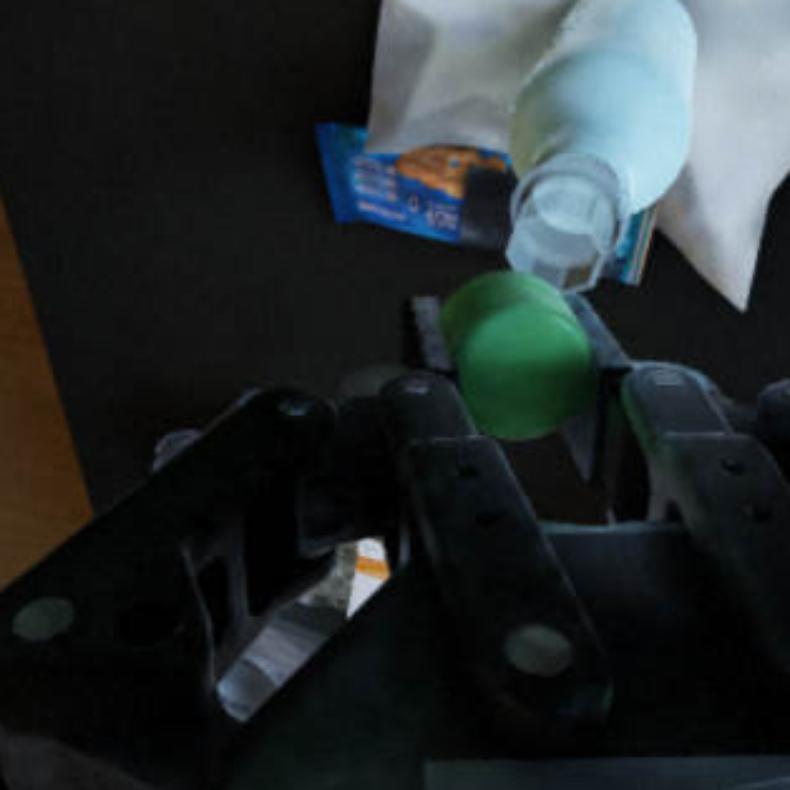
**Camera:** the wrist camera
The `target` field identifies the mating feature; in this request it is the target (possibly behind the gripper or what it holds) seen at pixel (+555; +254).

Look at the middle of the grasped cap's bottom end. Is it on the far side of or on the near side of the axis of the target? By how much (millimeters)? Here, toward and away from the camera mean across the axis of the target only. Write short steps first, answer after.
Leading end at (502, 335), target at (555, 254)
Gap along the axis ≈ 25.3 mm
Pushed straight on, it lands at (527, 270)
Its miss has a component of 23.9 px to the far side
Scale that way ≈ 4.17 px/mm
Offset = 23.9 / 4.17 = 5.7 mm
Final answer: 5.7 mm to the far side
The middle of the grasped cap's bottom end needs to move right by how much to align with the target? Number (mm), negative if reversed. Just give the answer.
4.2
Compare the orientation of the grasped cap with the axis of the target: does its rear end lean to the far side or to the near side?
Near side
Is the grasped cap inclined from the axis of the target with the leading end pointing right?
No
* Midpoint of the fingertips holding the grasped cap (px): (489, 341)
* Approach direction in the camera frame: [0.35, -0.49, 0.80]
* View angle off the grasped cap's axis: 25°
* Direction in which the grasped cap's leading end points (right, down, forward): [-0.02, -0.32, 0.95]
